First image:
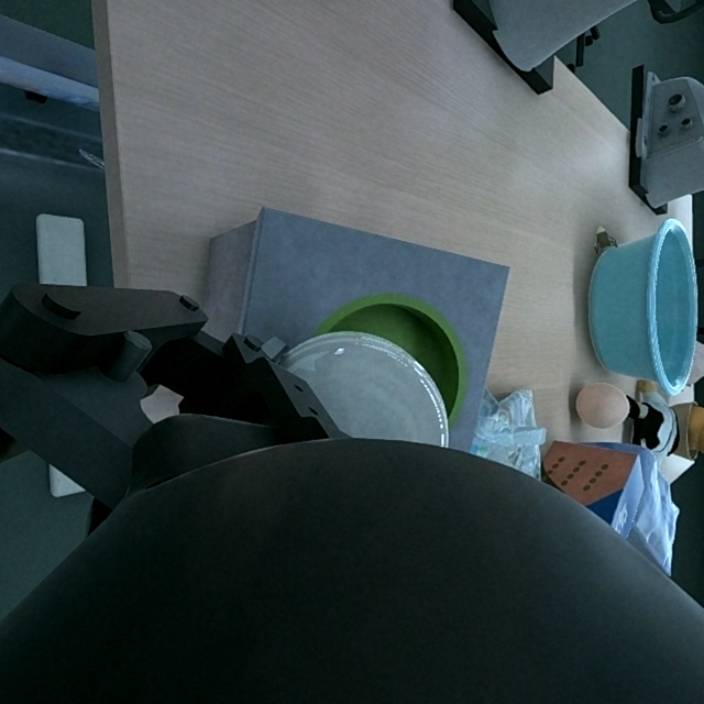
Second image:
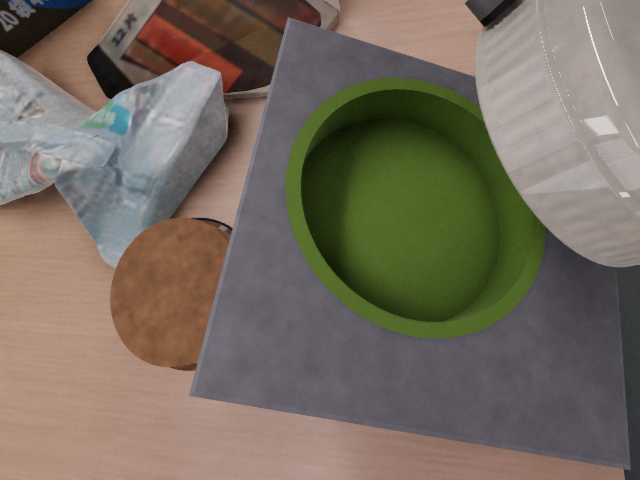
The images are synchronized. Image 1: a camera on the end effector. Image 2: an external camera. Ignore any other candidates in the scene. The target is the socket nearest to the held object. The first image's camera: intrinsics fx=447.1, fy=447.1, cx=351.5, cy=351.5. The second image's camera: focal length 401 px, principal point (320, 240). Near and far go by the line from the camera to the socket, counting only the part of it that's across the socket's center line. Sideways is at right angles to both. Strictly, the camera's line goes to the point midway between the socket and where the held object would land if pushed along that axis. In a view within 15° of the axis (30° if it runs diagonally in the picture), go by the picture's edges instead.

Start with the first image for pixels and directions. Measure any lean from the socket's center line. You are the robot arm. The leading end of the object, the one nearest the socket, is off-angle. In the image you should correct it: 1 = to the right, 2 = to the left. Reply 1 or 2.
2
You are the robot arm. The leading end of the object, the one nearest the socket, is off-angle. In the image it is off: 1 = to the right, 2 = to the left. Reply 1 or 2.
1
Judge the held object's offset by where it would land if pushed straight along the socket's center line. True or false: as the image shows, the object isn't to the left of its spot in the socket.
False
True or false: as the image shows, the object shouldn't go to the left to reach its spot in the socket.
True
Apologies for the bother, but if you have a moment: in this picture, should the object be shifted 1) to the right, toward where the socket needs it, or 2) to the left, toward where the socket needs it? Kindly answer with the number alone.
1
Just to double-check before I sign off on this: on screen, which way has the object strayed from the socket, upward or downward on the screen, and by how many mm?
Downward, 7 mm
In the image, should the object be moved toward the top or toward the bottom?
Top
